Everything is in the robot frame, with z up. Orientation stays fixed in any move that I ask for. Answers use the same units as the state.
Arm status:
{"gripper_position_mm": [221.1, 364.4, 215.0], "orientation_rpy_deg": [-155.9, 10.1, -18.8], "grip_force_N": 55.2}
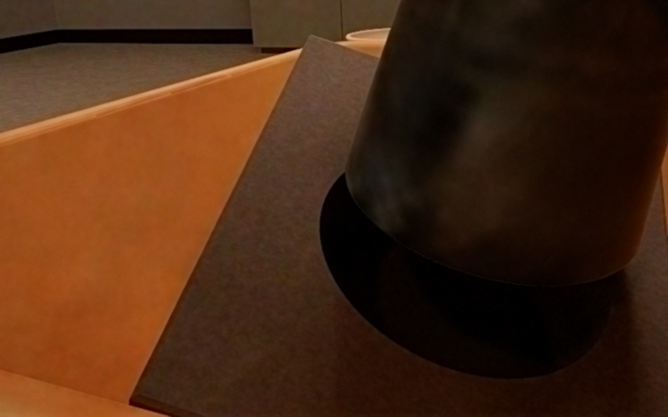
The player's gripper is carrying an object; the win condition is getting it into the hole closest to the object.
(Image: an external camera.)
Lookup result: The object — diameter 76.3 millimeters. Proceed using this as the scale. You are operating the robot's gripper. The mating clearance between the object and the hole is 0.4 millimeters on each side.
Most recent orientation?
[-155.9, 10.1, -18.8]
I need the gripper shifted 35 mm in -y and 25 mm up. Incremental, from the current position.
[0.0, -35.0, 25.0]
